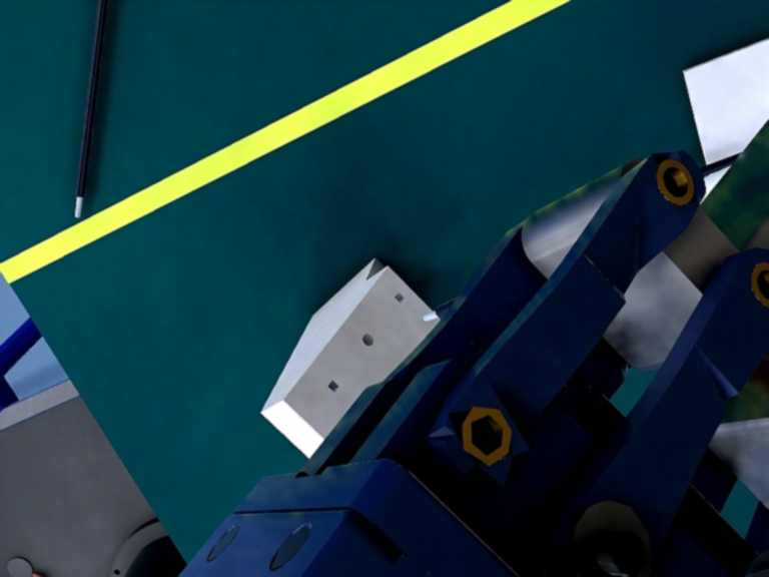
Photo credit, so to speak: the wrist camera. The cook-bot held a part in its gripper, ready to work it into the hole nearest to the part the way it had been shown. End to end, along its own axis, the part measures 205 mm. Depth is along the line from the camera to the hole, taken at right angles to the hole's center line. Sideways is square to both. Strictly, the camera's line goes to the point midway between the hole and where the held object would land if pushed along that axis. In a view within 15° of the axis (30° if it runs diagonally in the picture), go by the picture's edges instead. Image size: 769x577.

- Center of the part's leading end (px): (426, 318)
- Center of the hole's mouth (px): (368, 340)
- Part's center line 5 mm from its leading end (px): (433, 315)
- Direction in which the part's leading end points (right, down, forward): [-0.43, 0.23, 0.87]
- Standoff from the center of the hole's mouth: 42 mm
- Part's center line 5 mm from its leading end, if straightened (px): (434, 313)
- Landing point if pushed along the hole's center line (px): (362, 354)

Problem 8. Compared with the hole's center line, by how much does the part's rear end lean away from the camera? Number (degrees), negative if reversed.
-10

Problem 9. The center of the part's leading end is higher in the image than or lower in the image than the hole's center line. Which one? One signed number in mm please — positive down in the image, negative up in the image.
4

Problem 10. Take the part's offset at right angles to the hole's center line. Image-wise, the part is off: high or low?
Low

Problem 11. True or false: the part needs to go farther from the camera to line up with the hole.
True
